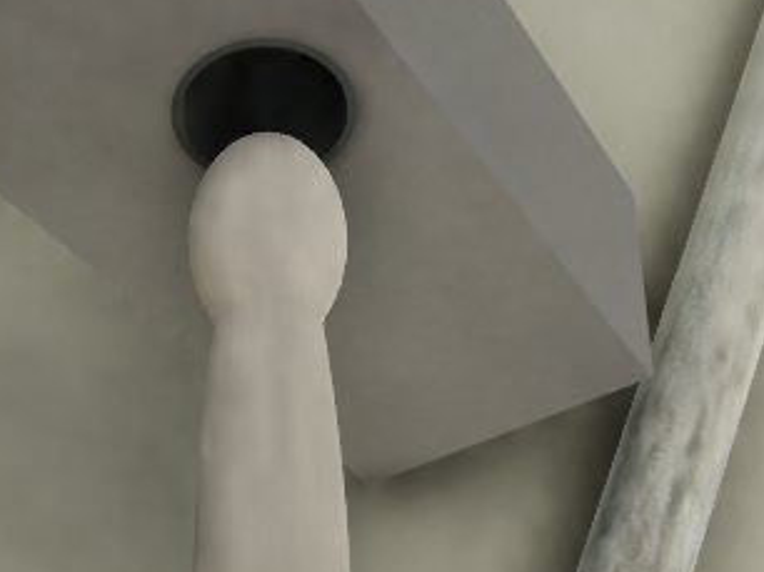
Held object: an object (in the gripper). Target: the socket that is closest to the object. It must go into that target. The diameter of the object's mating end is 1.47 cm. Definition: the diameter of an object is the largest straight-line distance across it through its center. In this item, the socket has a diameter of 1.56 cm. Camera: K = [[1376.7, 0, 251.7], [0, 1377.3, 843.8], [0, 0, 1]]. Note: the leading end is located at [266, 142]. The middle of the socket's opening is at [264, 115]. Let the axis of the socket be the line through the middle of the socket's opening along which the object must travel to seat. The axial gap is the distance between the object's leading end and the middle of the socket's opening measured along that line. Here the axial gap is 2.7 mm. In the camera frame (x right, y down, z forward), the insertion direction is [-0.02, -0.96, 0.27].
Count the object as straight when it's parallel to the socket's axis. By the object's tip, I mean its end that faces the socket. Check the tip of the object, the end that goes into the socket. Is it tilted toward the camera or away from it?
Toward the camera
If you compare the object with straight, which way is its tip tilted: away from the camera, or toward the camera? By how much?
Toward the camera, 11 degrees
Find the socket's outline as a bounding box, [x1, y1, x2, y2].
[180, 46, 347, 177]
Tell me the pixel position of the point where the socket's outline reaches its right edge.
[347, 112]
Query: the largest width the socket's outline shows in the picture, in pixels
167 px
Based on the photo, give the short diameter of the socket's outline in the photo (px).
130 px
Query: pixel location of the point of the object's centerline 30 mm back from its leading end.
[270, 455]
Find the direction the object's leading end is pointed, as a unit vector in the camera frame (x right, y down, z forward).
[-0.01, -1.00, 0.09]
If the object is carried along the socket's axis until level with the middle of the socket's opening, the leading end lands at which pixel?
[265, 119]
